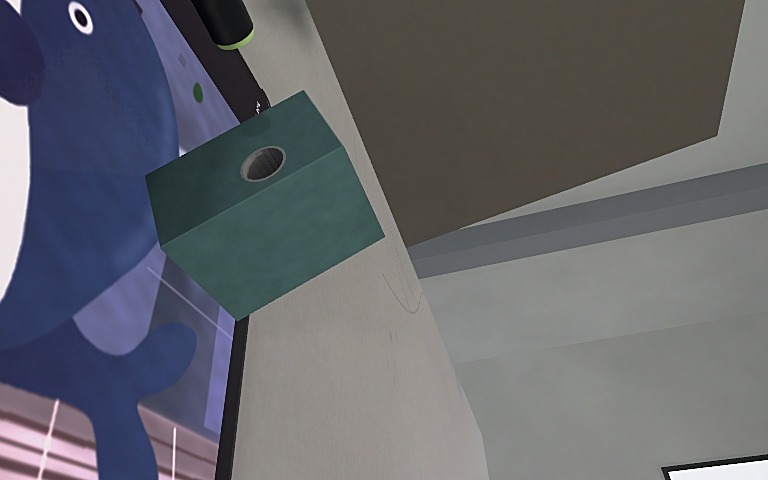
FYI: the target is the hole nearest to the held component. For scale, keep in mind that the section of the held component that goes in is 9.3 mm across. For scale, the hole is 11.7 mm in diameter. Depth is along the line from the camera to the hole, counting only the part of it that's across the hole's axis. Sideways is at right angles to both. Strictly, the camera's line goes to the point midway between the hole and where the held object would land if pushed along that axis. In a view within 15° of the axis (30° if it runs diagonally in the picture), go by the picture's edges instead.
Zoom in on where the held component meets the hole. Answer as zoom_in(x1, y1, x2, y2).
zoom_in(120, 0, 370, 250)
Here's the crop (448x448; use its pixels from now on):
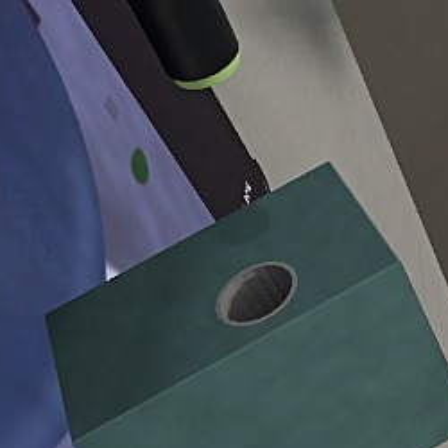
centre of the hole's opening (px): [256, 293]
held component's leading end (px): [206, 66]
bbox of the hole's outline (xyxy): [220, 265, 292, 321]
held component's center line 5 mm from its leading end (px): [188, 29]
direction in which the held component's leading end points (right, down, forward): [0.19, 0.54, 0.82]
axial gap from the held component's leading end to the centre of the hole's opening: 34.6 mm
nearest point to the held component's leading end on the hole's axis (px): [128, 95]

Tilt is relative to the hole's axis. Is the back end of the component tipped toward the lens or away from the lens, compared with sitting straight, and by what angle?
Toward the lens, 6°
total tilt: 6°
